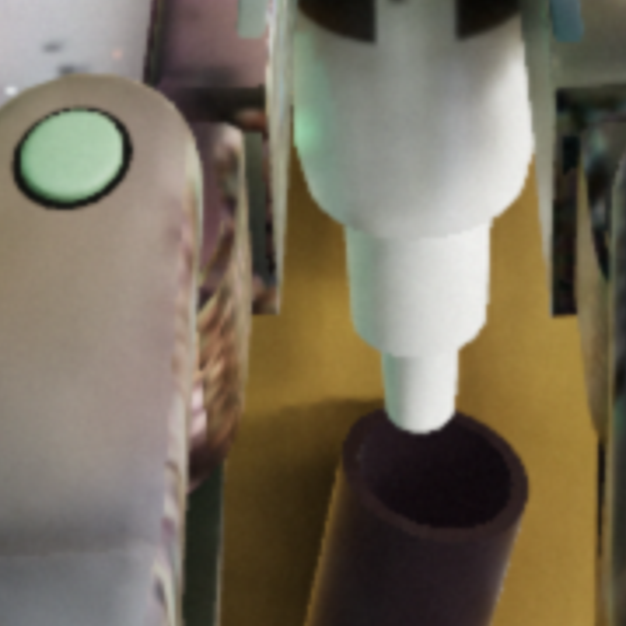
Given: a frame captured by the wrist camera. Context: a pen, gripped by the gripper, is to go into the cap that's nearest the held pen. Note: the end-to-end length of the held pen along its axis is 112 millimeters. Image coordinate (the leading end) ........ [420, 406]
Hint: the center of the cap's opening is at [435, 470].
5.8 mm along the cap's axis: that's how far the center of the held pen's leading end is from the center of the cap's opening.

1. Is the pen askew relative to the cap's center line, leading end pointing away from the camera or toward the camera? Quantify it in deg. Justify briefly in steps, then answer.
If it were straight, the pen would be seen about 54° from end-on
It's seen about 49° from end-on
Its rear end leans 54 - 49 = 5° toward the camera, so its leading end points away from the camera
=> Away, 5°
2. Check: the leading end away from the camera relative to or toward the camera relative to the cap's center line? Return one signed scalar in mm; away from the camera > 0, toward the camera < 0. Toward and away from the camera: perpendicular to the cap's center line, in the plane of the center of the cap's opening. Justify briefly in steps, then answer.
Leading end at [420, 406], cap at [435, 470]
Gap along the axis ≈ 5.8 mm
Pushed straight in, it lands at [403, 474]
Its miss has a component of 13.5 px toward the camera
Scale that way ≈ 9.23 px/mm
Offset = 13.5 / 9.23 = 1.5 mm
=> -1.5
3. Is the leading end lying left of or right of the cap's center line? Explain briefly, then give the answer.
Leading end at [420, 406], cap at [435, 470]
Gap along the axis ≈ 5.8 mm
Pushed straight in, it lands at [403, 474]
Its miss has a component of 30.0 px left
Scale that way ≈ 13.48 px/mm
Offset = 30.0 / 13.48 = 2.2 mm
=> Left
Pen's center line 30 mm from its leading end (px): [414, 47]
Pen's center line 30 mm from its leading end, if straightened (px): [510, 41]
